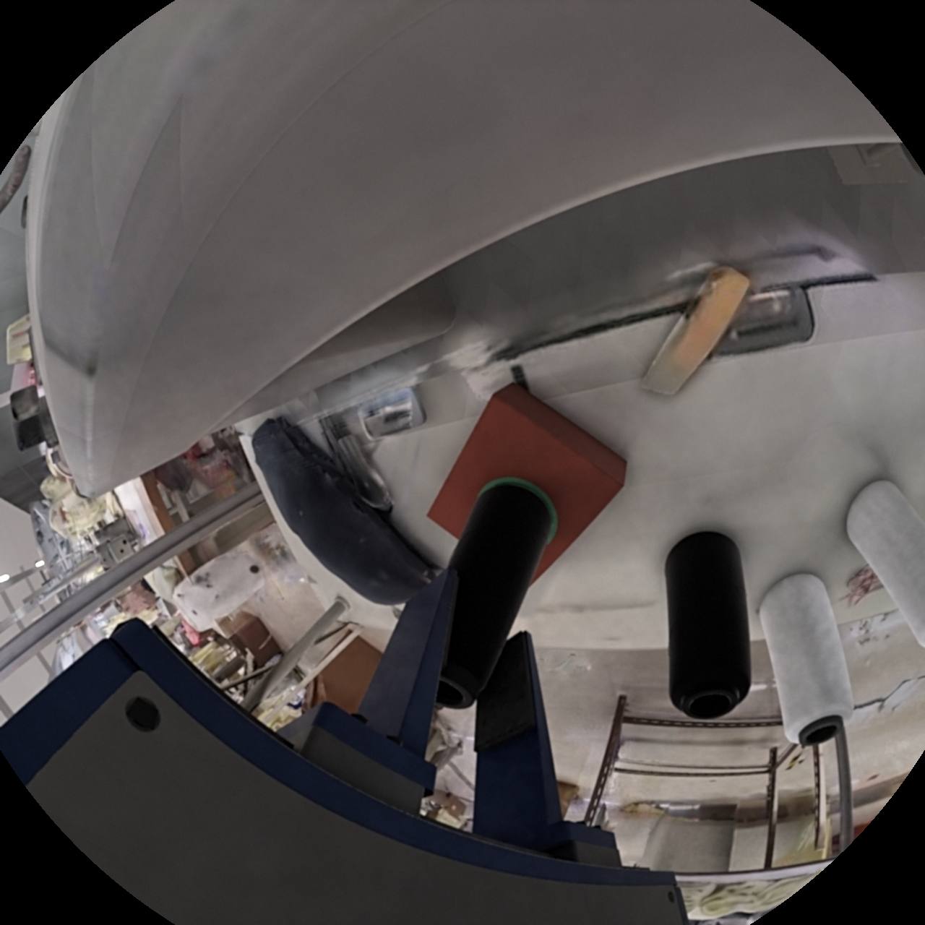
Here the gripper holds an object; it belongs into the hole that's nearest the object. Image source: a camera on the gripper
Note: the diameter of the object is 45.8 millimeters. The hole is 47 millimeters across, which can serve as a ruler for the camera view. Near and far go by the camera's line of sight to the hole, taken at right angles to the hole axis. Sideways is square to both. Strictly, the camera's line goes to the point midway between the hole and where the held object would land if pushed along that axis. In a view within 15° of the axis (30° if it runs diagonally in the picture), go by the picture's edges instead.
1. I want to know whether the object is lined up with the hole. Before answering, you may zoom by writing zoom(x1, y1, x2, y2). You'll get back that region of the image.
zoom(310, 370, 670, 730)
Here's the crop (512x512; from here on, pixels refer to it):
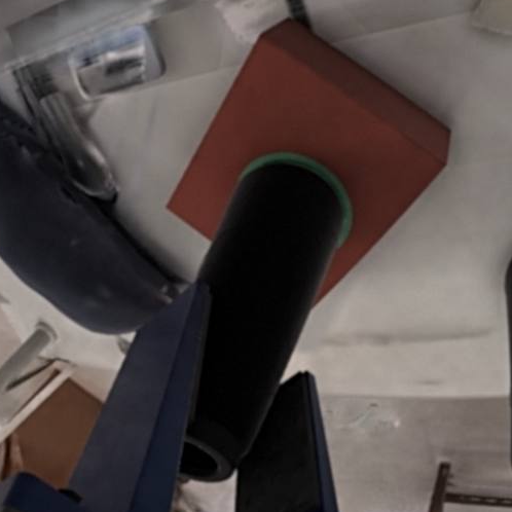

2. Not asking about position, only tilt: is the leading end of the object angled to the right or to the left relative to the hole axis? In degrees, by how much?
7 deg left

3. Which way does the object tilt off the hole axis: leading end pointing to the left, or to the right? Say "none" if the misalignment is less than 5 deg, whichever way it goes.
left

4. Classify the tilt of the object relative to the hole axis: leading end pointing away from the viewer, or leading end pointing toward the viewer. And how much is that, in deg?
0 deg

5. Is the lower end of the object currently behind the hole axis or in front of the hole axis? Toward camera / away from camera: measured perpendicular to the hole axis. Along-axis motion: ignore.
in front

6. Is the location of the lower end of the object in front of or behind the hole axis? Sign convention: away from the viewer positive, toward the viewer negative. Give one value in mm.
-8

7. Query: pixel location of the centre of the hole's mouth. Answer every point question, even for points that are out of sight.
(292, 209)

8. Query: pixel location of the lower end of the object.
(289, 207)

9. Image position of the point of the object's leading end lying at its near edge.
(314, 168)

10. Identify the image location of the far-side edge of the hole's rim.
(268, 244)

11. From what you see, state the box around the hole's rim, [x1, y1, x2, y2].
[241, 159, 345, 255]

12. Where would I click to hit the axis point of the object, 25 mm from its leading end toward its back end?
(273, 245)

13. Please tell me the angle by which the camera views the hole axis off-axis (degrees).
37

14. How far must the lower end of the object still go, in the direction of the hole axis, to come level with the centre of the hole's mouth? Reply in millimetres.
10 mm

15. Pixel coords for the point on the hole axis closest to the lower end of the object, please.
(284, 222)

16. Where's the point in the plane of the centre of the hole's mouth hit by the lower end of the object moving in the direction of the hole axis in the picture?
(297, 195)
